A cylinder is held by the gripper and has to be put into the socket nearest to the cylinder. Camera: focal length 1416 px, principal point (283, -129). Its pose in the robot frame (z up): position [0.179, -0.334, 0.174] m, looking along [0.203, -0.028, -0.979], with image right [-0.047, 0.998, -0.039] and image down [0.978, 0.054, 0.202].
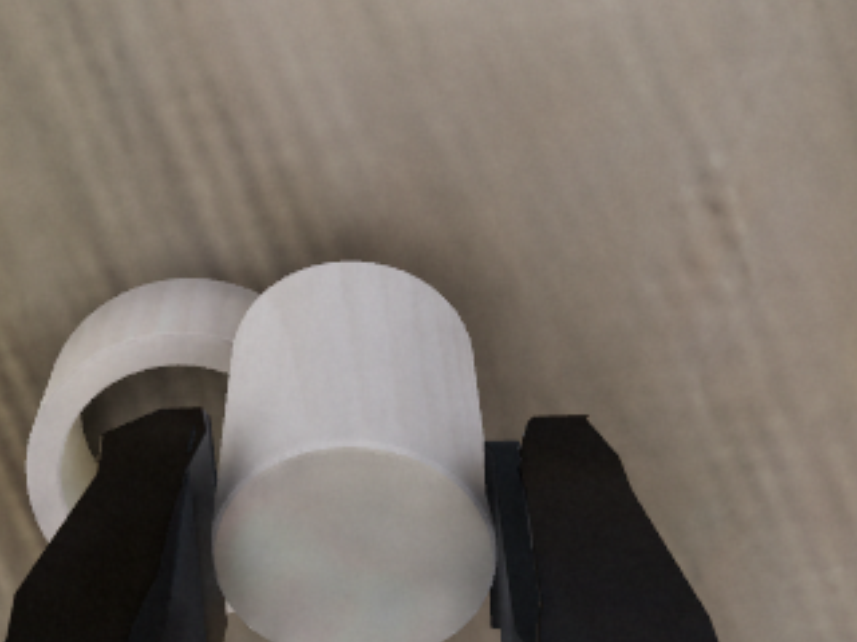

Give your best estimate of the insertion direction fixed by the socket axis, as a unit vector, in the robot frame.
[0.00, 0.00, -1.00]
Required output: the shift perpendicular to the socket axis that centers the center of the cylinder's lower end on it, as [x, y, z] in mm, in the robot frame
[21.5, -20.2, 0.0]
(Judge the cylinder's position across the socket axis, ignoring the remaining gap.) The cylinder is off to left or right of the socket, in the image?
Right
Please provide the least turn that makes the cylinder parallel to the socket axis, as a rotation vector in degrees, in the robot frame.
[0, -8, 0]
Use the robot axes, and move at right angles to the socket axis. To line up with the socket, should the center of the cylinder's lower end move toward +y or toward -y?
-y
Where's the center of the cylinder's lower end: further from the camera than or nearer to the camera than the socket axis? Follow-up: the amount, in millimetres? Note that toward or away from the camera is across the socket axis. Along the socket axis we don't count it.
nearer, 22.2 mm
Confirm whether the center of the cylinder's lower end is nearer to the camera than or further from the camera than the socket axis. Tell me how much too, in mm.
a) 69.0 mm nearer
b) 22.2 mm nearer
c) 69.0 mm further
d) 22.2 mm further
b
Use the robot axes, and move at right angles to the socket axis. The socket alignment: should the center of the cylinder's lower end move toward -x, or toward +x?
+x
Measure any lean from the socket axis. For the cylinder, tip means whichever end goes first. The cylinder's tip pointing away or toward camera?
toward
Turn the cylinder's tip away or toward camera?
away
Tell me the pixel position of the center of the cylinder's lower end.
(352, 362)
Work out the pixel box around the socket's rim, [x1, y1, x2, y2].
[59, 367, 308, 589]
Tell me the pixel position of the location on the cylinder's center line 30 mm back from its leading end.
(353, 559)
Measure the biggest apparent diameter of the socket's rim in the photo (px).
250 px
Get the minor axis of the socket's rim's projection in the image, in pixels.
221 px
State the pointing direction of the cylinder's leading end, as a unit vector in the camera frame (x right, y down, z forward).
[0.04, -0.33, 0.94]
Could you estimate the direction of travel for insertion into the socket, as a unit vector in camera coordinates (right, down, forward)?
[0.04, -0.20, 0.98]
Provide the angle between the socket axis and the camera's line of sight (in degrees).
35°
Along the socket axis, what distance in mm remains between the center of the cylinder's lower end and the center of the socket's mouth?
5.9 mm
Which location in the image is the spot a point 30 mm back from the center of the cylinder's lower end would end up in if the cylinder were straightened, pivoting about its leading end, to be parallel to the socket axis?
(354, 525)
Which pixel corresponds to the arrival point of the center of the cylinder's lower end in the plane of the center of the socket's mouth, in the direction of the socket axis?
(351, 337)
